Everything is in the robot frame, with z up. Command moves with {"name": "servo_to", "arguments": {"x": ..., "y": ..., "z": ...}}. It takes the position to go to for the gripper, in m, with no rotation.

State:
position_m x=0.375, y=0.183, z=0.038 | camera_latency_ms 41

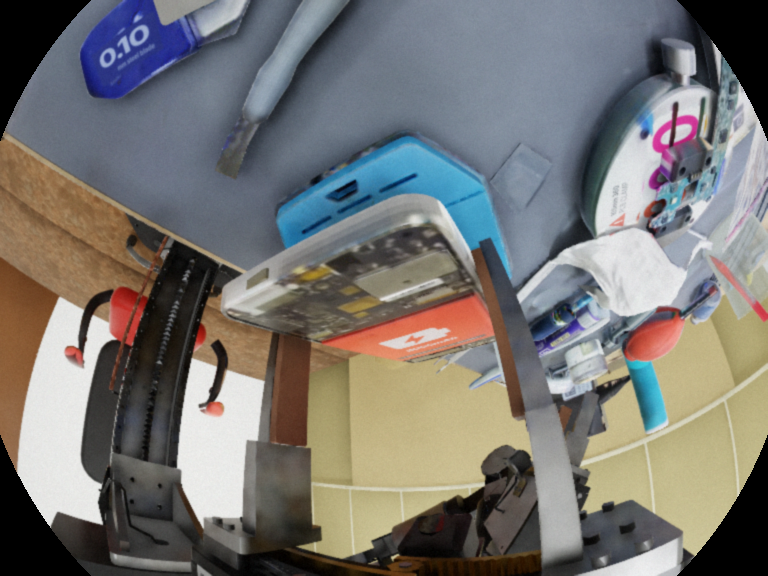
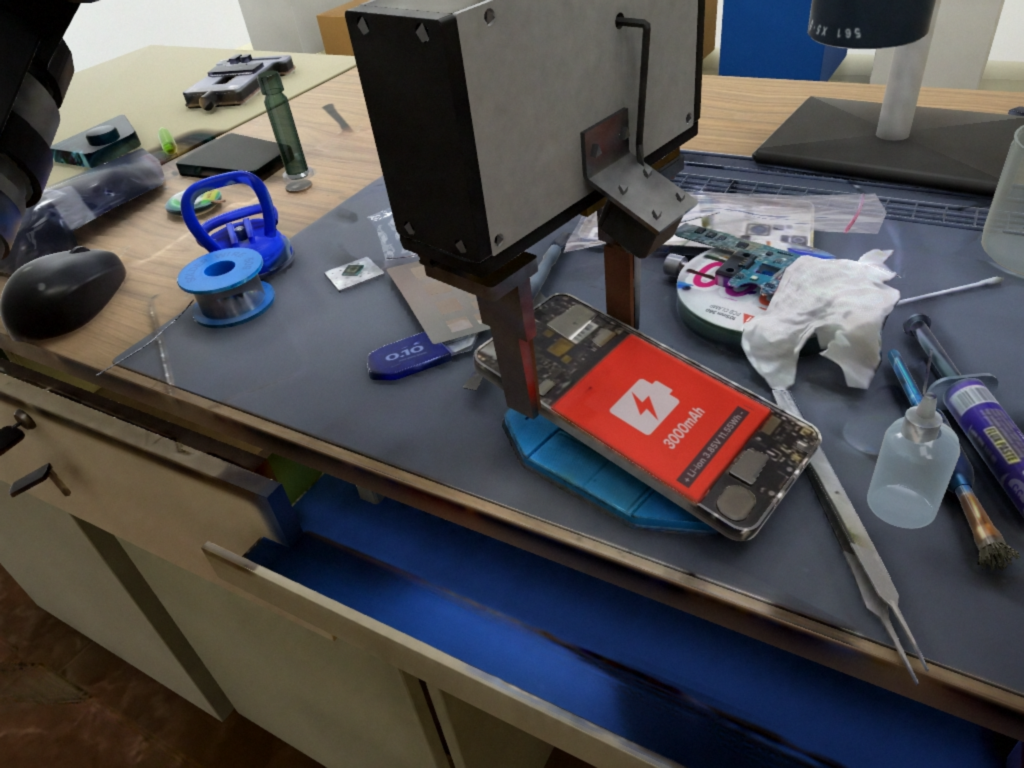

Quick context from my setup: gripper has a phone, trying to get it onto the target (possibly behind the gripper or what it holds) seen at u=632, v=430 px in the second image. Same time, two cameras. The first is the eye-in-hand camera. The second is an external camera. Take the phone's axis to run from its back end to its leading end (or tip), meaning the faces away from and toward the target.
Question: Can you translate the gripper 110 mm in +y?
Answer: {"name": "servo_to", "arguments": {"x": 0.375, "y": 0.293, "z": 0.038}}
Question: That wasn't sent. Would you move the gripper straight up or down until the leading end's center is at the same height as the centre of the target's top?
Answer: {"name": "servo_to", "arguments": {"x": 0.375, "y": 0.183, "z": 0.018}}
